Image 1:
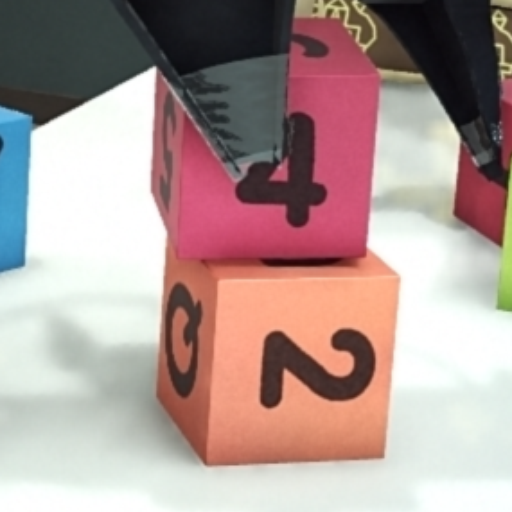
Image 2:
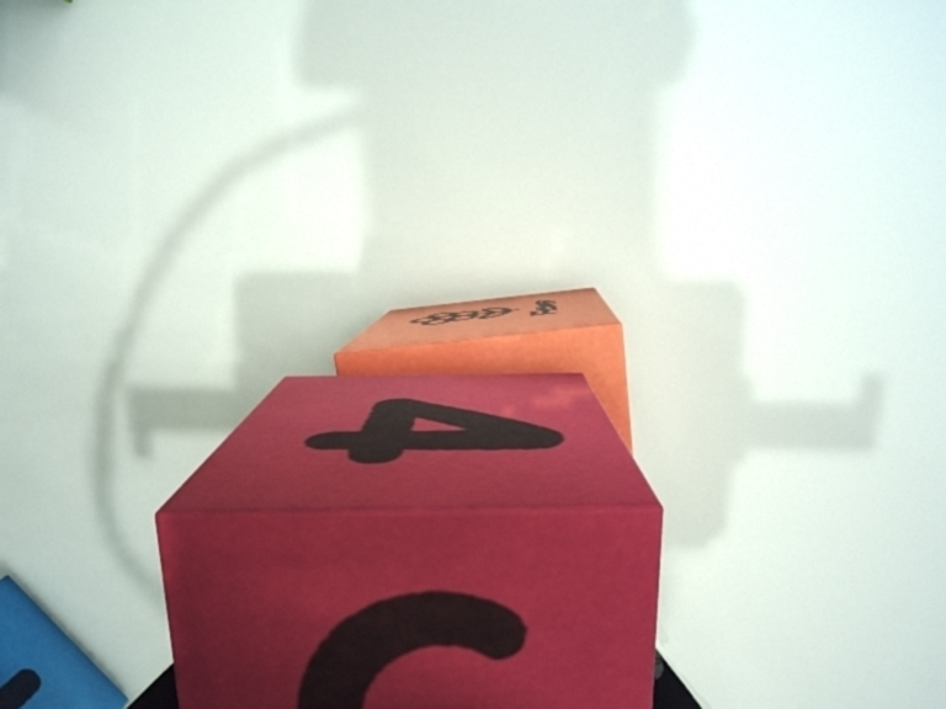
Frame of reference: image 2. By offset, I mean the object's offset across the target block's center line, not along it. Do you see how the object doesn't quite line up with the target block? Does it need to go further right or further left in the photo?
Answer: It needs to go further right.

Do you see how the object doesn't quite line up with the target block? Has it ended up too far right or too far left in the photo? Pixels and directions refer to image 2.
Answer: It's ended up too far left.

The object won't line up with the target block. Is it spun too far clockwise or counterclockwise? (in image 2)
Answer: It's spun 7° too far clockwise.

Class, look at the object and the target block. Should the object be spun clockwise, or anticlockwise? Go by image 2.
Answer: anticlockwise

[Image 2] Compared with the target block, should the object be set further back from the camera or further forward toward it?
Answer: Further forward

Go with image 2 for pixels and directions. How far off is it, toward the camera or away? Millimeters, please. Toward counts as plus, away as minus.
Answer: -7.4 mm

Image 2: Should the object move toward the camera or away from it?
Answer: toward

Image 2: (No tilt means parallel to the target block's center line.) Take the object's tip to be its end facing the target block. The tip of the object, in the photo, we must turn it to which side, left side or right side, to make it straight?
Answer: right
